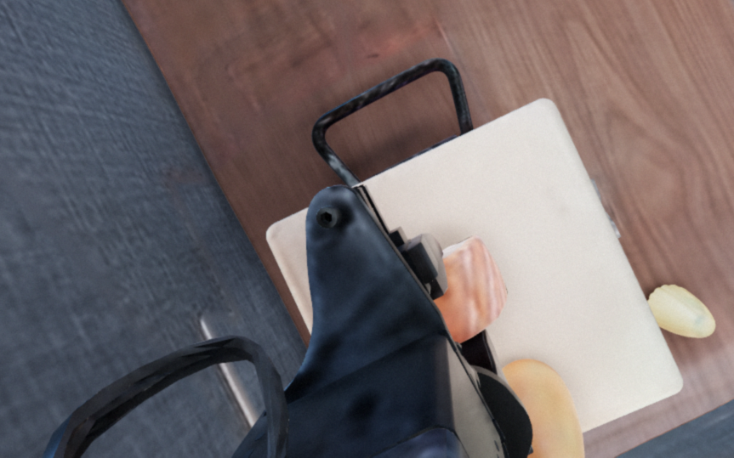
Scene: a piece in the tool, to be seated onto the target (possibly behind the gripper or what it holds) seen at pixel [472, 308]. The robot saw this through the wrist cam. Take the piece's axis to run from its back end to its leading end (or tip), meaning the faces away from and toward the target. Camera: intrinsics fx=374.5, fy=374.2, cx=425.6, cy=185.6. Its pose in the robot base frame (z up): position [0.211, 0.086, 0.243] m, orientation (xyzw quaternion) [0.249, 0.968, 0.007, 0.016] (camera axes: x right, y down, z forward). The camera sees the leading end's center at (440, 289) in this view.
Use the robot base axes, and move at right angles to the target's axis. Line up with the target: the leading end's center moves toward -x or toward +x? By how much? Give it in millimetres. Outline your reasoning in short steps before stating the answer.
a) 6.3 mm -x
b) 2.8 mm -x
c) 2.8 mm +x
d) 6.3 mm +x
Move to the right ≈ 11.8 mm, along [-0.95, 0.33, 0.00]
Move further from the camera ≈ 14.9 mm, along [0.33, 0.95, 0.00]
x: 11.8 × -0.95 + 14.9 × 0.33 = -6.3 mm
=> a
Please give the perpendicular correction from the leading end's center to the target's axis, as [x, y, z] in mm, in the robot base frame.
[-6.3, 18.0, 0.0]
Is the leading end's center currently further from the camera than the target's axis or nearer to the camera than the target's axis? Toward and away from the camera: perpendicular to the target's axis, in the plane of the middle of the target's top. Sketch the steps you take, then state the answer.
Leading end at (440, 289), target at (472, 308)
Gap along the axis ≈ 14.4 mm
Pushed straight on, it lands at (440, 280)
Its miss has a component of 33.1 px nearer to the camera
Scale that way ≈ 2.22 px/mm
Offset = 33.1 / 2.22 = 14.9 mm
=> nearer
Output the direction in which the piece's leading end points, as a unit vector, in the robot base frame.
[-0.01, 0.01, -1.00]
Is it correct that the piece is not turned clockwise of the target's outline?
Yes
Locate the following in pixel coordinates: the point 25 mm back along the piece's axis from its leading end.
(441, 311)
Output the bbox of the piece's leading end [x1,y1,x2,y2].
[370, 230, 512, 347]
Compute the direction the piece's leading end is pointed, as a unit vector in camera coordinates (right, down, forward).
[0.04, -0.02, 1.00]
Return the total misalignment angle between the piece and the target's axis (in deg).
1°
